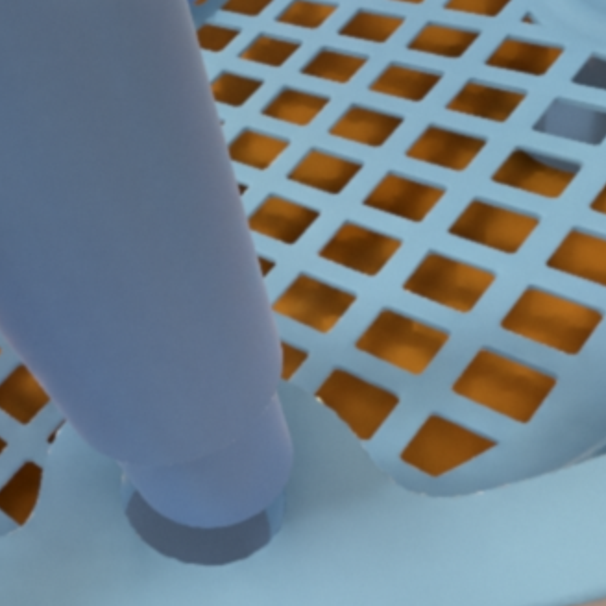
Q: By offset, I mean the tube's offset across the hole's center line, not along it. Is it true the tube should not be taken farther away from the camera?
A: Yes
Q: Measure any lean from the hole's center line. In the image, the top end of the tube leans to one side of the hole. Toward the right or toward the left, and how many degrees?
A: Toward the left, 16°
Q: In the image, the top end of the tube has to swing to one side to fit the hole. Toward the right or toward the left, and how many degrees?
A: Toward the right, 16°
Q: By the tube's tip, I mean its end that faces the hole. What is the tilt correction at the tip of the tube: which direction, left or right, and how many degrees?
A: Left, 16°
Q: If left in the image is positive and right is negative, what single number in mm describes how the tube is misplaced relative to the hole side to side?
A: -0.7 mm
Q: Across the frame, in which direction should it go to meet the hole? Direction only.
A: left
